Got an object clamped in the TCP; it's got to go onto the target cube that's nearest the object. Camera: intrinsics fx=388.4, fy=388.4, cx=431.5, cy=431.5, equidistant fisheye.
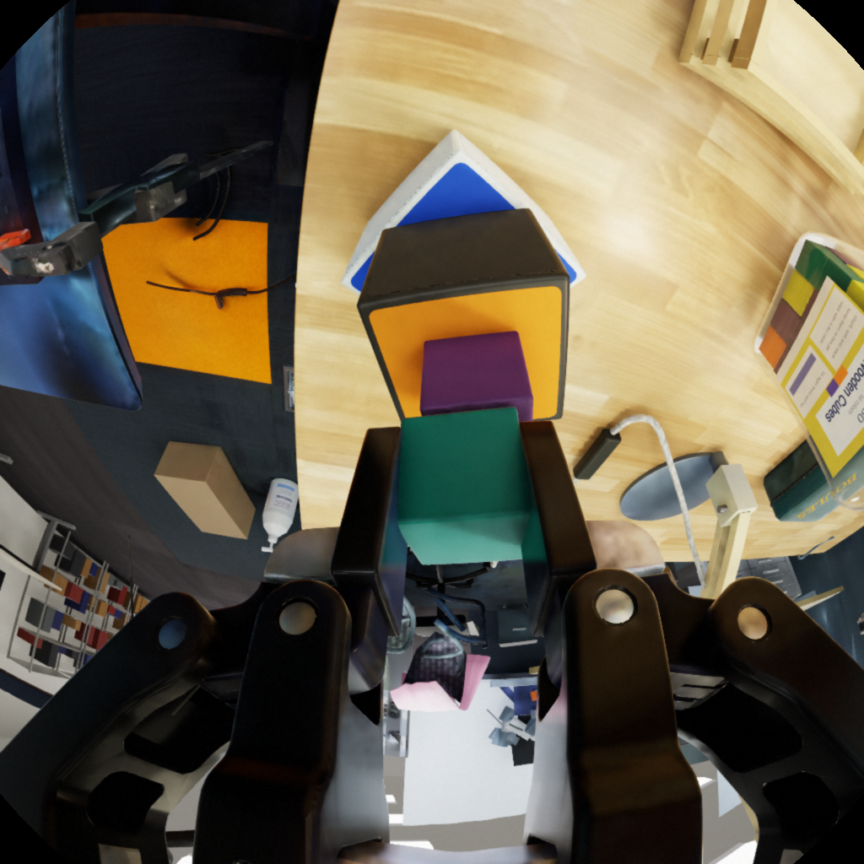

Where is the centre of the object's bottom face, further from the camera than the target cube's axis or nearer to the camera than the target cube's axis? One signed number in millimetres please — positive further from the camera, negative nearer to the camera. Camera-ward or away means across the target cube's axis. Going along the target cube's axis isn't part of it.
0.1

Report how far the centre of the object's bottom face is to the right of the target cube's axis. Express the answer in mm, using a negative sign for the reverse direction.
-3.8

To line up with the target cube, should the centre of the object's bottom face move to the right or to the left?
right

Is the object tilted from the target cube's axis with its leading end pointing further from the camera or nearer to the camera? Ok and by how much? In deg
nearer, 1°

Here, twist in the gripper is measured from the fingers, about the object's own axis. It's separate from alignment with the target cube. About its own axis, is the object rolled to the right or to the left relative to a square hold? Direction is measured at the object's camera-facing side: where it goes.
left

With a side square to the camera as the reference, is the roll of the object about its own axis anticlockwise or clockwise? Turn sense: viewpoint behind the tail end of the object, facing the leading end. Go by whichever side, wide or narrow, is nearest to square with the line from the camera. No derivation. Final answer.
anticlockwise
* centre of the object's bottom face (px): [465, 444]
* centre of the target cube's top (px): [480, 439]
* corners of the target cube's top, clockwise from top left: [417, 409], [534, 397], [531, 464], [437, 472]
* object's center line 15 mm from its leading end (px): [466, 500]
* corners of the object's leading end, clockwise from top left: [400, 416], [516, 404], [518, 468], [424, 476]
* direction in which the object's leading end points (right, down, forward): [0.03, -0.79, 0.61]
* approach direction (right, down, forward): [0.02, -0.77, 0.63]
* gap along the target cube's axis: 1.3 mm
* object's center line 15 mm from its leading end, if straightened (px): [467, 500]
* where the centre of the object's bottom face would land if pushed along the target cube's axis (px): [465, 440]
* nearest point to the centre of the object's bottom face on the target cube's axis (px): [481, 443]
